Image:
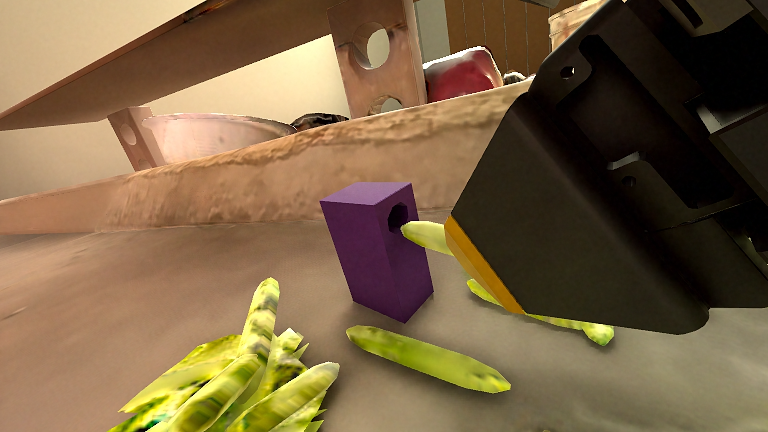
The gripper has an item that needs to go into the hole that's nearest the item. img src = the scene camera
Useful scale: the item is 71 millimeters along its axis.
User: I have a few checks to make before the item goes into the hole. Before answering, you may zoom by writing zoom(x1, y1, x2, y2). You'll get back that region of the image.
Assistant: zoom(370, 180, 470, 280)
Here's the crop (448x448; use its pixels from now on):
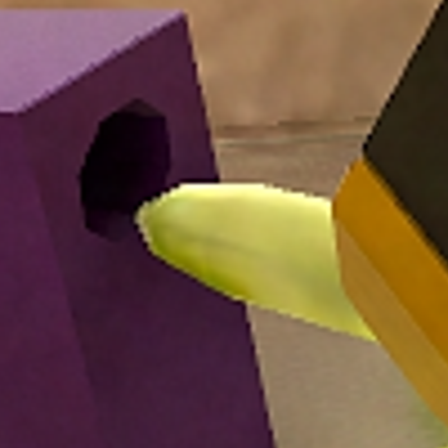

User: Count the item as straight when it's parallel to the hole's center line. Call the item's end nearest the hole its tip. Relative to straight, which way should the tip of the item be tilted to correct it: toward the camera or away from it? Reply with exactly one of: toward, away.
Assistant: away

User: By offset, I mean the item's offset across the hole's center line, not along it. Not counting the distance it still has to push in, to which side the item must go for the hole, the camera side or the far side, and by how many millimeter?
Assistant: To the camera side, 2.5 mm.

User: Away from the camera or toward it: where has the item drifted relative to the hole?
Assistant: Away from it
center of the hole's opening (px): (127, 170)
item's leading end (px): (141, 213)
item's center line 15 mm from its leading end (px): (251, 242)
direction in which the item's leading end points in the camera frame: [-0.76, -0.19, 0.62]
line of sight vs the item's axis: 55°
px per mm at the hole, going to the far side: 5.5
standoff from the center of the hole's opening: 1.0 mm
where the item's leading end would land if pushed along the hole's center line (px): (135, 212)
